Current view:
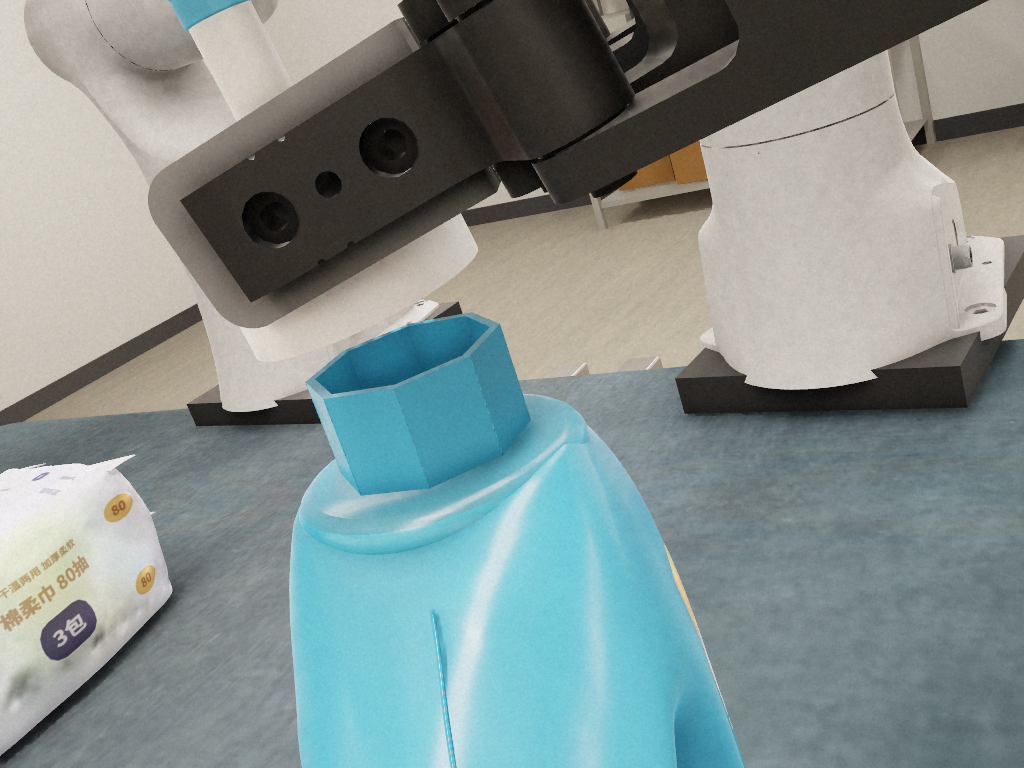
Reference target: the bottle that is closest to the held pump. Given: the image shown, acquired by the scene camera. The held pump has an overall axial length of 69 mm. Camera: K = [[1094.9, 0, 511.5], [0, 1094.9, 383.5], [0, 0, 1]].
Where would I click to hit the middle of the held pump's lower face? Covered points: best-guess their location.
[367, 300]
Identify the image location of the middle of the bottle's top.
[401, 352]
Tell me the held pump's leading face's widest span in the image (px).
247
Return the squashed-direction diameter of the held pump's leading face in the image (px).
46
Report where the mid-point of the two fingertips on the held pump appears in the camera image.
[280, 199]
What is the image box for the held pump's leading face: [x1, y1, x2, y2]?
[257, 244, 477, 362]
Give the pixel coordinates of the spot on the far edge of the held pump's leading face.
[361, 280]
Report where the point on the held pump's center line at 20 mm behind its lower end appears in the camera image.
[301, 173]
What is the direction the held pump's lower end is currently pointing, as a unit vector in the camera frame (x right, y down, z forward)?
[0.41, 0.86, 0.31]
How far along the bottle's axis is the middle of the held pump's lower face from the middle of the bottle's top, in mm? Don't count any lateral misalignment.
9.0 mm
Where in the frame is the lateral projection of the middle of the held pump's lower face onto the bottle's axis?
[381, 296]
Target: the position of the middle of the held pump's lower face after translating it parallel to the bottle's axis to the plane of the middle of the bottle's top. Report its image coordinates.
[387, 356]
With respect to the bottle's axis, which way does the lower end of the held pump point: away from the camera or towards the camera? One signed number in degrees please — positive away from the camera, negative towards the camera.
-2
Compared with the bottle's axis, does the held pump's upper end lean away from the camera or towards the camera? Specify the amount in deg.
2° away
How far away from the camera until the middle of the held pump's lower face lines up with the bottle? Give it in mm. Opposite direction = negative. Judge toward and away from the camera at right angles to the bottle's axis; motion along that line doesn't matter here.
-0.8
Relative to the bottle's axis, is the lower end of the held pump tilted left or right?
Right
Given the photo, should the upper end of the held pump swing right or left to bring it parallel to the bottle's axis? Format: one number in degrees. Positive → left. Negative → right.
-7
